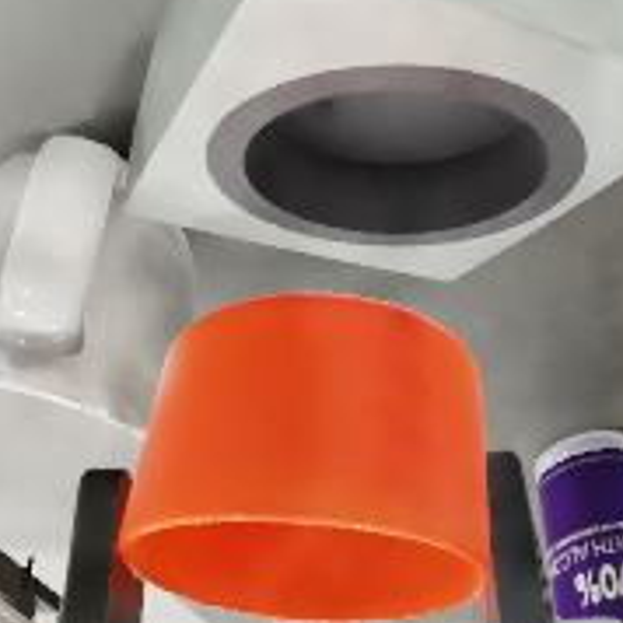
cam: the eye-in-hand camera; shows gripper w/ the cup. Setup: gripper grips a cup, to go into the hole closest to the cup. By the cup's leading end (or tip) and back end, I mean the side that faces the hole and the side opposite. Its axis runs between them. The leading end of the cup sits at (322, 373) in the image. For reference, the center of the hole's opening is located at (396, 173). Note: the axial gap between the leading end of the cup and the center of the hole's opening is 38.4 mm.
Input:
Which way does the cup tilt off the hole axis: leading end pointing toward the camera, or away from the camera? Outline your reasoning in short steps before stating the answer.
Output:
If it were straight, the cup would be seen about 76° from end-on
It's seen about 60° from end-on
Its back end leans 76 - 60 = 16° toward the camera, so its leading end points away from the camera
So: Away

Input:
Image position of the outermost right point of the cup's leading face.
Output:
(474, 377)

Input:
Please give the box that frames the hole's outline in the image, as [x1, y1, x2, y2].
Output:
[243, 89, 548, 234]

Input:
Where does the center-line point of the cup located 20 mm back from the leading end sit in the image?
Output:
(312, 486)

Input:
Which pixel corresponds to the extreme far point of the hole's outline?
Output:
(390, 234)

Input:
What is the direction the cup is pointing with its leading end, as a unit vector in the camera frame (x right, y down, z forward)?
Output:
[0.14, -0.69, 0.71]

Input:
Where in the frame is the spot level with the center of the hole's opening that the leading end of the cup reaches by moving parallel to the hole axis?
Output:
(333, 164)

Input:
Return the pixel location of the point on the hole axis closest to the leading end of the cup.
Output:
(392, 379)
